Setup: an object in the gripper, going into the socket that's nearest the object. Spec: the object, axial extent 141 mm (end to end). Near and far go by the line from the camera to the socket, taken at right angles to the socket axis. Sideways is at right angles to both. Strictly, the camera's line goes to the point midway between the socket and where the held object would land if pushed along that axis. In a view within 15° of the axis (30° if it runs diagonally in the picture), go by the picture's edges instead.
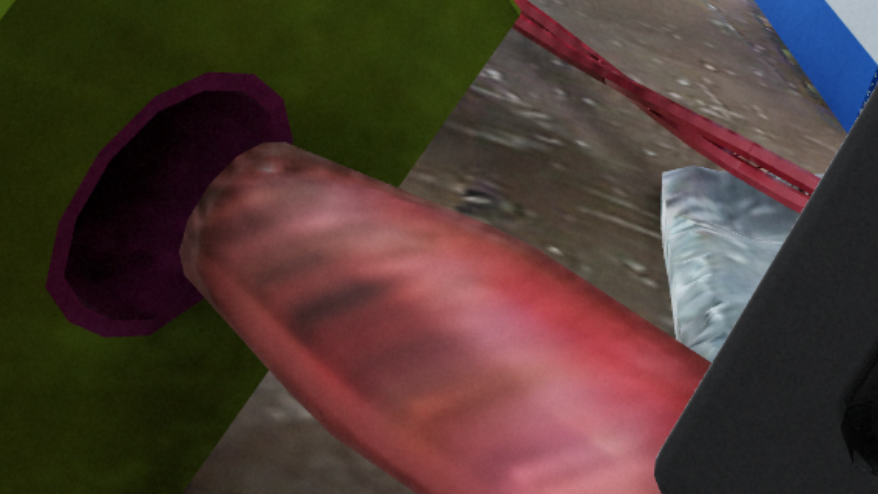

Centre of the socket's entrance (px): (178, 207)
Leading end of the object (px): (242, 213)
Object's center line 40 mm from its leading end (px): (623, 467)
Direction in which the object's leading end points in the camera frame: [-0.83, -0.49, 0.26]
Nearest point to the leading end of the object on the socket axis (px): (225, 237)
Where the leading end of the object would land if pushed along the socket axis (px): (196, 183)
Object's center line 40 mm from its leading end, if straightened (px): (628, 455)

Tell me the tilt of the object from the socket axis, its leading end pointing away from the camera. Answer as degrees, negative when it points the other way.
-1

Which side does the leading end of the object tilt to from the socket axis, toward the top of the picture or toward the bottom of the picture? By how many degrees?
Up, 1 degree
